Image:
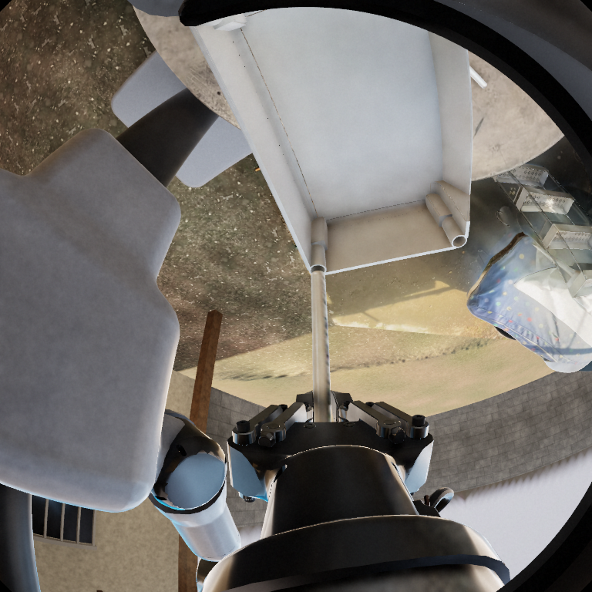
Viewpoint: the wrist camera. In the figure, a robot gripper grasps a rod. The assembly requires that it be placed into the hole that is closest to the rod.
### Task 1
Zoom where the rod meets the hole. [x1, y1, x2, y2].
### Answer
[270, 230, 370, 330]
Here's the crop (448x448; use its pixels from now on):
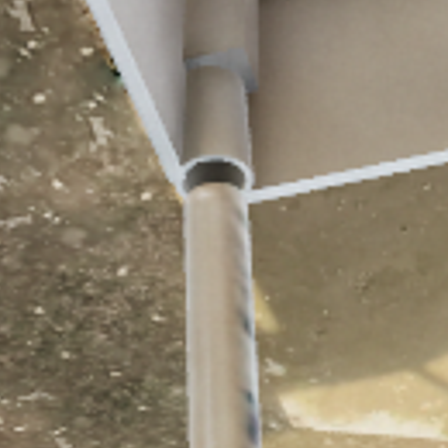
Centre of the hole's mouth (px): (213, 182)
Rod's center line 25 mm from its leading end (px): (219, 294)
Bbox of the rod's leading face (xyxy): [184, 182, 247, 220]
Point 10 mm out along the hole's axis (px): (215, 214)
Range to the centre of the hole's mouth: 29.5 cm
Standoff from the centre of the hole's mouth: 9.5 mm
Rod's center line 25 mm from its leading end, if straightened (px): (220, 290)
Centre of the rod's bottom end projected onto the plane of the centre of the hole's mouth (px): (213, 170)
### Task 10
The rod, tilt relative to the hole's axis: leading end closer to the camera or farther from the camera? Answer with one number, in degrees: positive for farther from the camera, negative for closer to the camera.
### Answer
-4
